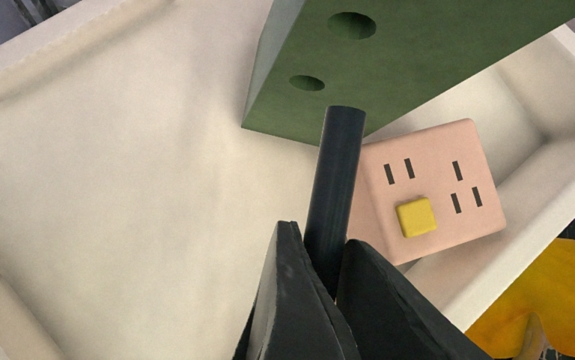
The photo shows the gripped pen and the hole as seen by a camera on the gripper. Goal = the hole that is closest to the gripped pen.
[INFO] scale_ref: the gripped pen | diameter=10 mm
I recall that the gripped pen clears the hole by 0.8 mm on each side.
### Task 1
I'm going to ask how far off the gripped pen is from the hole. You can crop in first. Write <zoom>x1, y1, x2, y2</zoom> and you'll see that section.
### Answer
<zoom>210, 0, 540, 330</zoom>
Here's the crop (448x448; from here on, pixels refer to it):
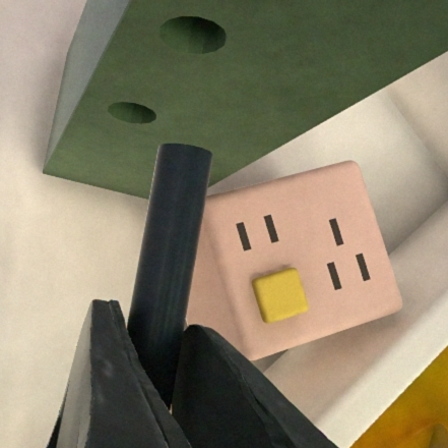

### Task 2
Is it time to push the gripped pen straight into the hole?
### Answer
Not yet. Tilt the gripped pen's rear end 6.6° to the near side, pivoting on its leading end. Shift the gripped pen 2.0 mm left and 9.0 mm to the near side. Then guide it straight in.

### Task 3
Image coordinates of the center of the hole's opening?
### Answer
(192, 35)

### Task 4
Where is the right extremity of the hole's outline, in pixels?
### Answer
(227, 40)

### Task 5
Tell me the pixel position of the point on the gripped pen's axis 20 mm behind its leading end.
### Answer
(166, 261)

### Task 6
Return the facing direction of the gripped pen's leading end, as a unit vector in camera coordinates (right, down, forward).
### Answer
[0.18, -0.98, 0.06]

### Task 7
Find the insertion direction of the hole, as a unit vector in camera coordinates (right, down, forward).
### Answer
[0.18, -0.97, 0.18]

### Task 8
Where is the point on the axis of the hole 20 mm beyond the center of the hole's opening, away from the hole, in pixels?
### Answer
(174, 146)

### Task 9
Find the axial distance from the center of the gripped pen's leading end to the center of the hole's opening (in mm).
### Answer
17.1

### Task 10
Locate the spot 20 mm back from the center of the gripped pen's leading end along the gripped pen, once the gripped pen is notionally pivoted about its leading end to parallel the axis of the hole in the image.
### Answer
(167, 260)

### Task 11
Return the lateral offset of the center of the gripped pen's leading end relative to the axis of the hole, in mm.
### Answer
9.3
